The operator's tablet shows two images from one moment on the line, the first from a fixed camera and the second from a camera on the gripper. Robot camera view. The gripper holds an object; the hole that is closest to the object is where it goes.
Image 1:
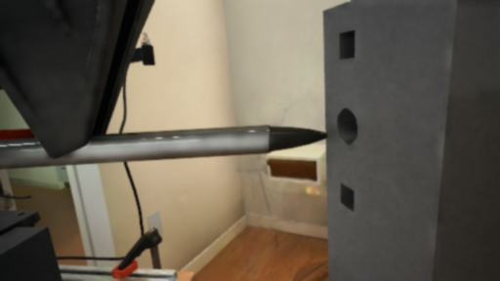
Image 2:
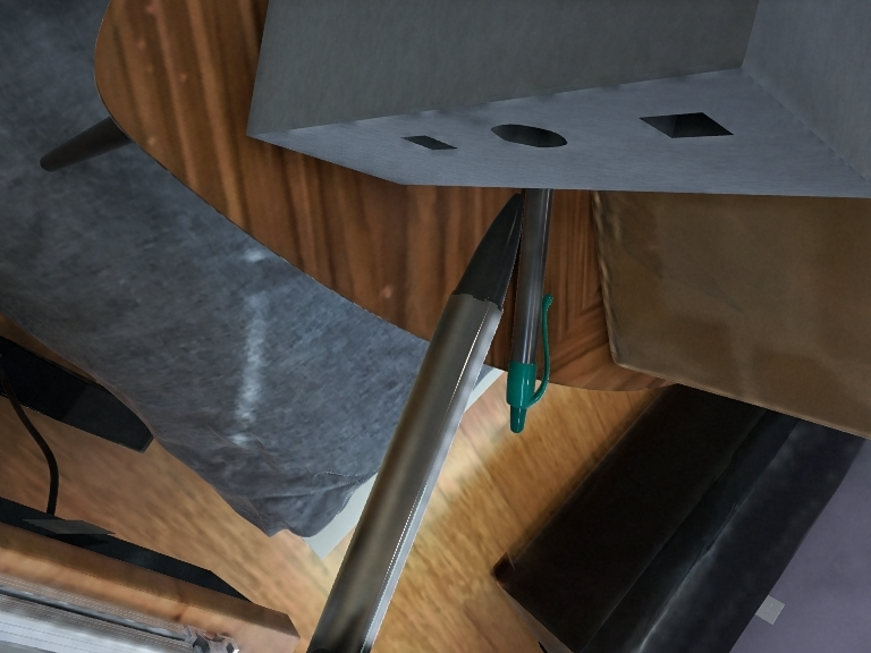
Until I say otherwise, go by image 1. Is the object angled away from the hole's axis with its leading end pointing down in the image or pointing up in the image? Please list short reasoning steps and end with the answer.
Leading end at (326, 135)
50 mm back along its center line: (171, 143)
If it were straight, that would be at (167, 162)
The difference has a component of 19.1 px up in the image
At about 3.34 px/mm, that's 19.1 / 3.34 = 5.7 mm
Its rear end leans asin(5.7 / 50) = 7° that way, so its leading end points down in the image
Answer: down
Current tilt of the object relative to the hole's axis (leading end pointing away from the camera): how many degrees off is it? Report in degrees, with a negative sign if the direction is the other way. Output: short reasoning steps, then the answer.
If it were straight, the object would be seen about 61° from end-on
It's seen about 74° from end-on
Its rear end leans 74 - 61 = 13° farther from the camera, so its leading end points closer to the camera
Answer: -13
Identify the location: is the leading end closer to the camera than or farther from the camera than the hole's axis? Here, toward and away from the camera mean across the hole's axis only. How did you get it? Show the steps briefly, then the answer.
Image 1: leading end at (326, 135), hole at (346, 126)
Image 2: leading end at (519, 195), hole at (528, 136)
Let g be the gap along the axis, d the offset away from image 1's camera, and s the offset downward in image 1
s ≈ 1.8 mm
In image 1 it looks 6.5 mm out along the axis: 0.84 g + 0.54 d - 0.01 s = 6.5
In image 2 it looks 0.5 mm across the axis (right is positive): -0.88 d - 0.47 s = 0.5
Solving: g = 8.7 mm, d = -1.5 mm
Answer: closer
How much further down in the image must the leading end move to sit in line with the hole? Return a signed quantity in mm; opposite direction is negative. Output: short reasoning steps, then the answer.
Leading end at (326, 135), hole at (346, 126)
Gap along the axis ≈ 8.7 mm
Pushed straight in, it lands at (350, 131)
Its miss has a component of 5.5 px down in the image
Scale that way ≈ 3.01 px/mm
Offset = 5.5 / 3.01 = 1.8 mm
Answer: -1.8
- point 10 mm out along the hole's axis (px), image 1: (320, 131)
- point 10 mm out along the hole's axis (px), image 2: (514, 200)
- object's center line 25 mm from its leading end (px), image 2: (462, 339)
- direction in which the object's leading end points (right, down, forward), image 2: [0.37, -0.92, 0.10]
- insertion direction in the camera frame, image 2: [0.21, -0.97, -0.10]
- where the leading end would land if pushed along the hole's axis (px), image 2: (531, 140)
